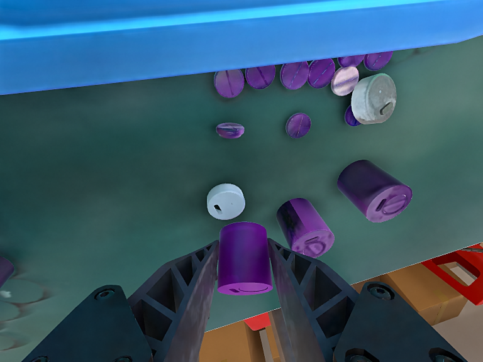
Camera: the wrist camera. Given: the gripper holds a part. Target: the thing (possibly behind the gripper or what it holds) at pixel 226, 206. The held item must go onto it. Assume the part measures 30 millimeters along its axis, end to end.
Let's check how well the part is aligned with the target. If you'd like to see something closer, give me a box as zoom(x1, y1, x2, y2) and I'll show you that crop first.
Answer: zoom(170, 170, 320, 320)
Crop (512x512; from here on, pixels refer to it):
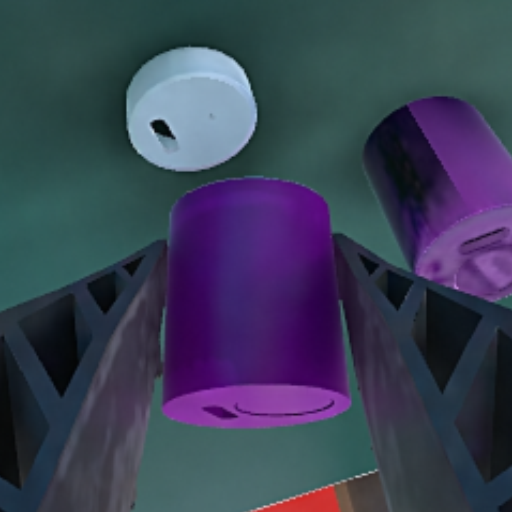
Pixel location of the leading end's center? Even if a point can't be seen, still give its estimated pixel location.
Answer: (249, 215)
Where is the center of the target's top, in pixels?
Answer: (194, 124)
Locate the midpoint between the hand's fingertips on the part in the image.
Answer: (252, 282)
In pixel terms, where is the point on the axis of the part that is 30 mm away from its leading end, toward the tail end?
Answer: (256, 408)
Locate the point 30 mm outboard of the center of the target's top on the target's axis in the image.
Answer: (219, 261)
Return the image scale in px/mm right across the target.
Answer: 5.7
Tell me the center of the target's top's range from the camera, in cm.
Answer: 12.4 cm
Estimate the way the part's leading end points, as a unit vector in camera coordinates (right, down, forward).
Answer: [-0.03, -0.77, 0.64]
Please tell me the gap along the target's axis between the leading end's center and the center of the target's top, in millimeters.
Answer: 12.6 mm
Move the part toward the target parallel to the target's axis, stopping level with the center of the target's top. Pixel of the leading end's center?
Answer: (236, 164)
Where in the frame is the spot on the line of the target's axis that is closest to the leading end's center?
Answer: (203, 175)
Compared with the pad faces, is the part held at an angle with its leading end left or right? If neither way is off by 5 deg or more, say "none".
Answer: none
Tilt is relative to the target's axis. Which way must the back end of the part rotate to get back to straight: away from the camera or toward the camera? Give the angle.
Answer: Toward the camera, 16°
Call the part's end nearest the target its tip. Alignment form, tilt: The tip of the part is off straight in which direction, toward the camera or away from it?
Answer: The tip is off straight by 16° toward the camera.
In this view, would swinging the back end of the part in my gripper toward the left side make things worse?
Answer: Yes
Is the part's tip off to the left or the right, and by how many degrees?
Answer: The right, 11°
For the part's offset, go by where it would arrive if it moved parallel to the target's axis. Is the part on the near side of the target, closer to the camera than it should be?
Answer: No
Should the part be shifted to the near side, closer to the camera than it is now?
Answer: Yes
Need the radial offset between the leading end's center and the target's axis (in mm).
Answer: 13.2 mm
